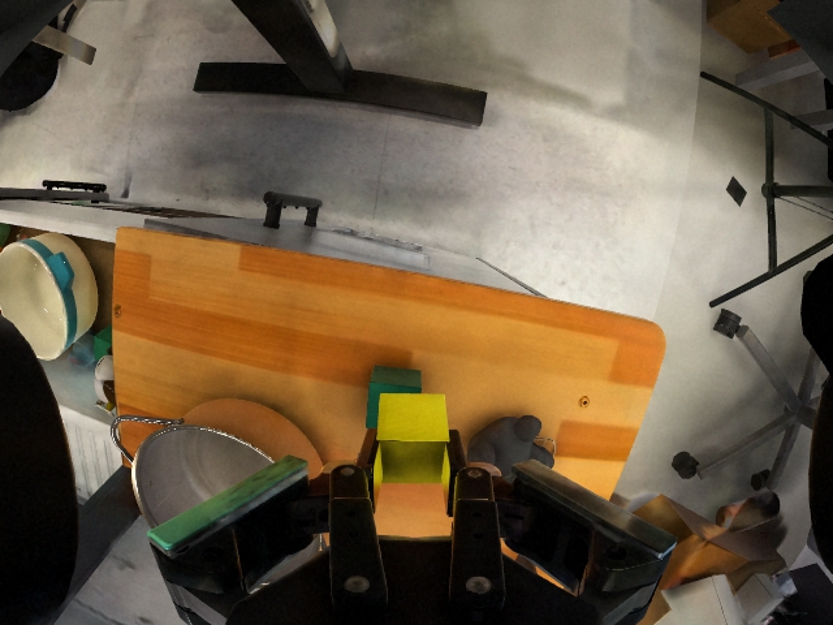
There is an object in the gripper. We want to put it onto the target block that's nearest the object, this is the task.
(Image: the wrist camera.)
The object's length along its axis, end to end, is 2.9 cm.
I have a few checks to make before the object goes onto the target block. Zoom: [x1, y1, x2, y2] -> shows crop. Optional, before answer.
[330, 290, 520, 480]
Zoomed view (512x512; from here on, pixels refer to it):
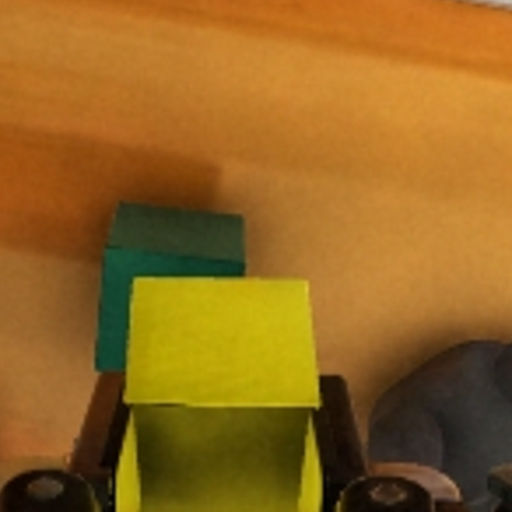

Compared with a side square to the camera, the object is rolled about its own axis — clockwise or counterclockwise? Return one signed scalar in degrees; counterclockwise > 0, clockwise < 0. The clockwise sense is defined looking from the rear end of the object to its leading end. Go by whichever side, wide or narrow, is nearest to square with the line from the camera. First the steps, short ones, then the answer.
Across its leading end, its midline runs from (135, 337) to (301, 339)
Square to the camera, that would run from (135, 339) to (301, 337)
So it's rolled about 2° clockwise
So: -2

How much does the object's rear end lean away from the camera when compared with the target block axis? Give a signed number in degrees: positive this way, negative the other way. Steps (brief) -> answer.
Leading end at (218, 338)
20 mm back along its center line: (219, 424)
If it were straight, that would be at (217, 394)
The difference has a component of 32.5 px away from the camera
At about 5.39 px/mm, that's 32.5 / 5.39 = 6.0 mm
Its rear end leans asin(6.0 / 20) = 17° that way, so its leading end points toward the camera
So: 17

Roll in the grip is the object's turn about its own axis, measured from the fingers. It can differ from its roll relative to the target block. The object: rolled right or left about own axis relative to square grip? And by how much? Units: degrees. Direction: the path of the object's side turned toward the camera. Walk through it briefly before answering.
Across its leading end, its midline runs from (135, 337) to (301, 339)
Square in the fingers, that would run from (135, 337) to (301, 339)
So it's rolled about 0°
So: 0°

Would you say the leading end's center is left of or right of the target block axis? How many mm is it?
9.8 mm right

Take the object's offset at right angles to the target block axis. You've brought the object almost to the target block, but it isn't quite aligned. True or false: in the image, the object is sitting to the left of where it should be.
False

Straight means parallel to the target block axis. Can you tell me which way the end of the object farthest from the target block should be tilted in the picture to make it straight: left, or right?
Left

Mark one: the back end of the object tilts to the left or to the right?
right

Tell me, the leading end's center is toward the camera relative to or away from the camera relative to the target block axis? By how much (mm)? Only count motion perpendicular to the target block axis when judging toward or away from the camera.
14.2 mm toward
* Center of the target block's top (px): (168, 319)
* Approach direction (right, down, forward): [0.00, -0.21, 0.98]
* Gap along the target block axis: 36.4 mm
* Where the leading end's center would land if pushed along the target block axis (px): (220, 260)
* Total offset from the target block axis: 17.2 mm
